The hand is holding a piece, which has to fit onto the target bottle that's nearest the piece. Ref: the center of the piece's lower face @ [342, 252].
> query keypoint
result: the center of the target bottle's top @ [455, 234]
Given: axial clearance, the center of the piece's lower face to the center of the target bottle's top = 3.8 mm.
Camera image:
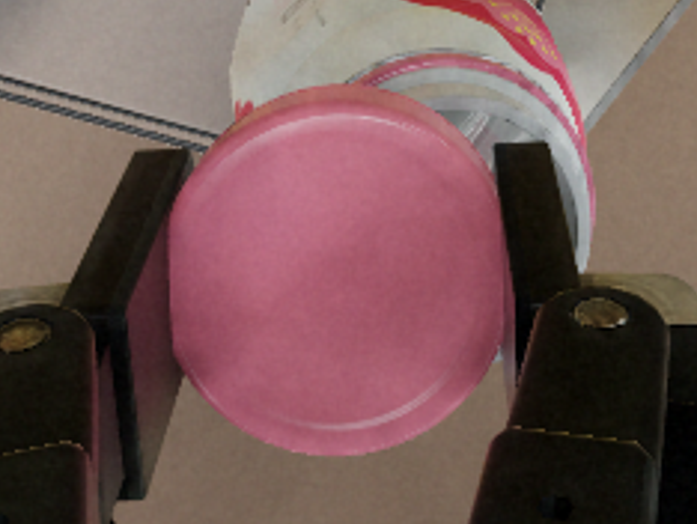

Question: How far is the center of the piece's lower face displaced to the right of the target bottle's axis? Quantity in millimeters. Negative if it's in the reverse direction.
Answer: -13.6

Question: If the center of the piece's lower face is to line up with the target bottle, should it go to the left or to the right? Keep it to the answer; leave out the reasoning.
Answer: Right

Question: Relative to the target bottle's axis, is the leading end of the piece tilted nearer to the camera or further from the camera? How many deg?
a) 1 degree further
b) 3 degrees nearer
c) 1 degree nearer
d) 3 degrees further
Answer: d

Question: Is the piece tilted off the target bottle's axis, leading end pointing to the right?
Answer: Yes
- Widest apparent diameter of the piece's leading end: 340 px
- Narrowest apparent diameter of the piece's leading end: 334 px
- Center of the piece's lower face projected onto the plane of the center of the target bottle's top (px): [341, 243]
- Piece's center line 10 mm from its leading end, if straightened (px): [345, 278]
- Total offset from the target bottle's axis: 14.0 mm
